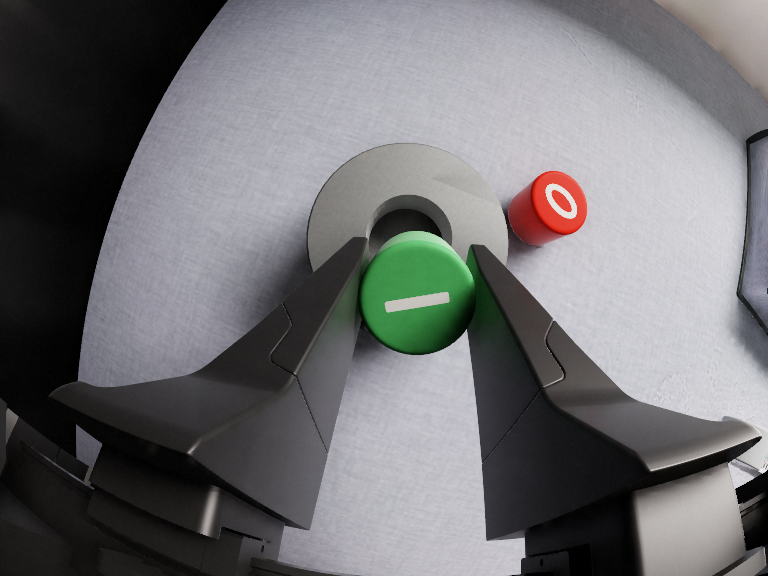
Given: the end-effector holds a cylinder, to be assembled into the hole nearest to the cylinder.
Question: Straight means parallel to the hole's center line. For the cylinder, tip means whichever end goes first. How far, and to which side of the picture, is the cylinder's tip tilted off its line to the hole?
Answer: 5° to the right

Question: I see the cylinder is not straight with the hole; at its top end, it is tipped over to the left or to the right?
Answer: It is tipped to the left.

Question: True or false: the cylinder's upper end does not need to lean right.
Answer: false

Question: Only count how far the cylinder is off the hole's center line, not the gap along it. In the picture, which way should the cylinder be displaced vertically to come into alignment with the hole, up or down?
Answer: Up

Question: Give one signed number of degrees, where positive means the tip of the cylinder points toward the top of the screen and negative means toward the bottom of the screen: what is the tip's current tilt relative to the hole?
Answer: 17

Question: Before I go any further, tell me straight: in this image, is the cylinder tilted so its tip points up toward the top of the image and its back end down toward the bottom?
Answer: Yes

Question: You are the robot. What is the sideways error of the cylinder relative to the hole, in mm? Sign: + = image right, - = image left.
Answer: +1.4 mm

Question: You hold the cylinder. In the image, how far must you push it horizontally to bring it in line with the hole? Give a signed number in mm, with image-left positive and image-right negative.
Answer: +1.4 mm
